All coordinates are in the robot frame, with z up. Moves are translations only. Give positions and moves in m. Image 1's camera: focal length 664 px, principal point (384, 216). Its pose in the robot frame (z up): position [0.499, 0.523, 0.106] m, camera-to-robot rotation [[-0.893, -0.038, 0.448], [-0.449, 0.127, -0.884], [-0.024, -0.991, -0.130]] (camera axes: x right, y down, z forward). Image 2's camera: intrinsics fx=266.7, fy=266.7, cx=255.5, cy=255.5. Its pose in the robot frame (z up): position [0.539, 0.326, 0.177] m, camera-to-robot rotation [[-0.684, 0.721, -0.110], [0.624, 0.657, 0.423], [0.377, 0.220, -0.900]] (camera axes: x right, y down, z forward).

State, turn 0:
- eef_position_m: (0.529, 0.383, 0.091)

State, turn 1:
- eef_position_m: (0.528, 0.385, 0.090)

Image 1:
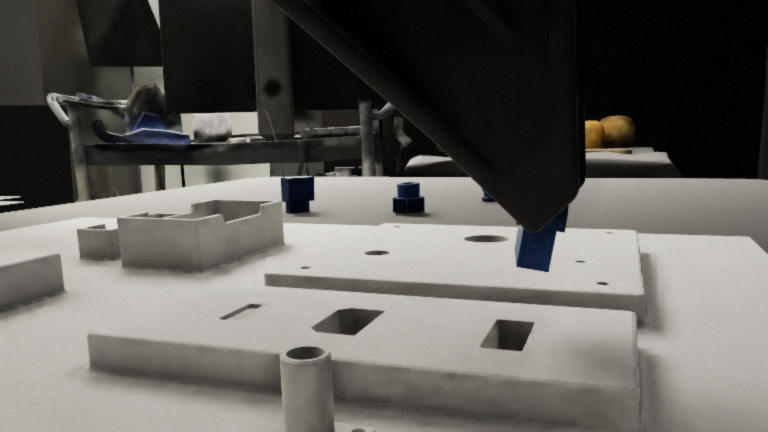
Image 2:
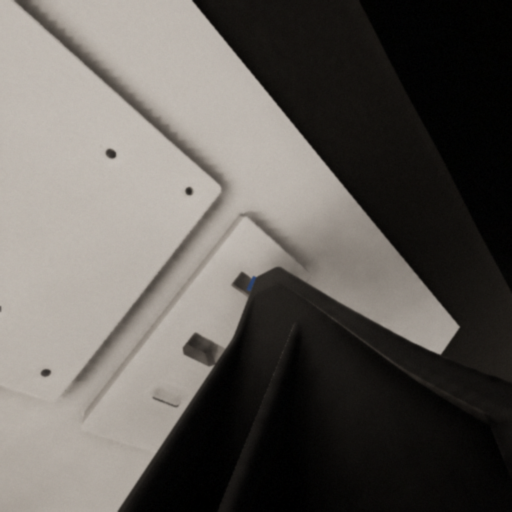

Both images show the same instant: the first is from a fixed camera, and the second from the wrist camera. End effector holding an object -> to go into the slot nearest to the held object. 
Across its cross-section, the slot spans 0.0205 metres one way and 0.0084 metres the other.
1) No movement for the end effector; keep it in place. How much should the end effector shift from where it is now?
(0.000, 0.000, 0.000)
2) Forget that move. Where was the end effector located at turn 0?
(0.529, 0.383, 0.091)
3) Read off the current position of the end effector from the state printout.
(0.528, 0.385, 0.090)
